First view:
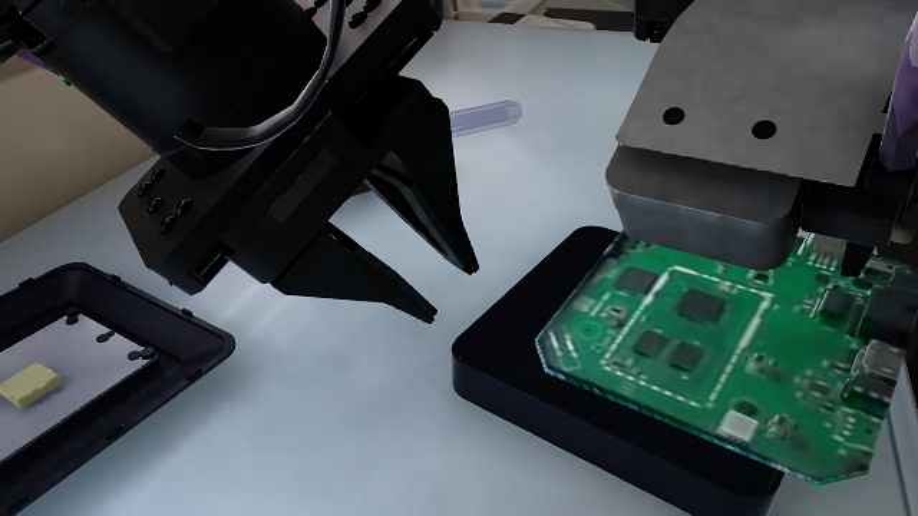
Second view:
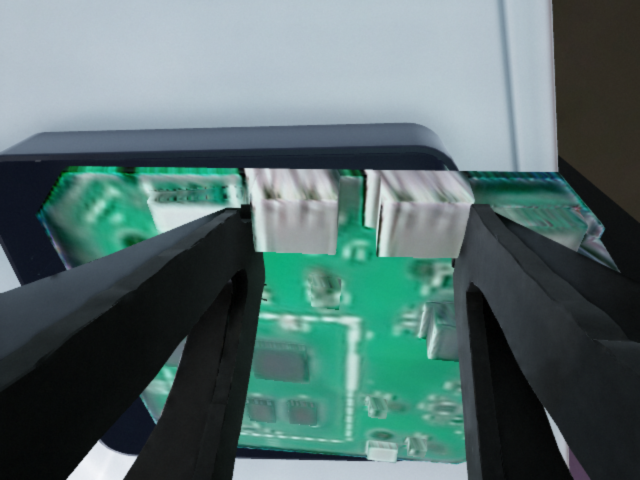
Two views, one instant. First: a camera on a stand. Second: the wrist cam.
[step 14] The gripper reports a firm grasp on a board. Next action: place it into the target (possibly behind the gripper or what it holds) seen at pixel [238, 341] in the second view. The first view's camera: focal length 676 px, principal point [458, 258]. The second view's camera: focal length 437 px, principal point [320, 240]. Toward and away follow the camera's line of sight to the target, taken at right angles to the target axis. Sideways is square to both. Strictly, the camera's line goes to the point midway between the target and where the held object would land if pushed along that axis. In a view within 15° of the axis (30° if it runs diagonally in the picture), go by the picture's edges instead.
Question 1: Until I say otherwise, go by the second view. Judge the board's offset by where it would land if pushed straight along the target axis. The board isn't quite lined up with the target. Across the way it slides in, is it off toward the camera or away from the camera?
toward

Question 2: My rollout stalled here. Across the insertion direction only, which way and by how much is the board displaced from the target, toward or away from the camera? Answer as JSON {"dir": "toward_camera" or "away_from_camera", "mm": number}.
{"dir": "toward_camera", "mm": 11.9}

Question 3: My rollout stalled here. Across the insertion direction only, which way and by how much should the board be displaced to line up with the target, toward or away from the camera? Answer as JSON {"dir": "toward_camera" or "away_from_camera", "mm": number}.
{"dir": "away_from_camera", "mm": 11.9}

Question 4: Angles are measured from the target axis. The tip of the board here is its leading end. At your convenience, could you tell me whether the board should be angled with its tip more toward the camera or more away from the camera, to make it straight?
Away

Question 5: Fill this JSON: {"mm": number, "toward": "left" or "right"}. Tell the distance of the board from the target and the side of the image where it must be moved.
{"mm": 19.8, "toward": "left"}

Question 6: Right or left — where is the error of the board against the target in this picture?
Right

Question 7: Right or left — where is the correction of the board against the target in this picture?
Left
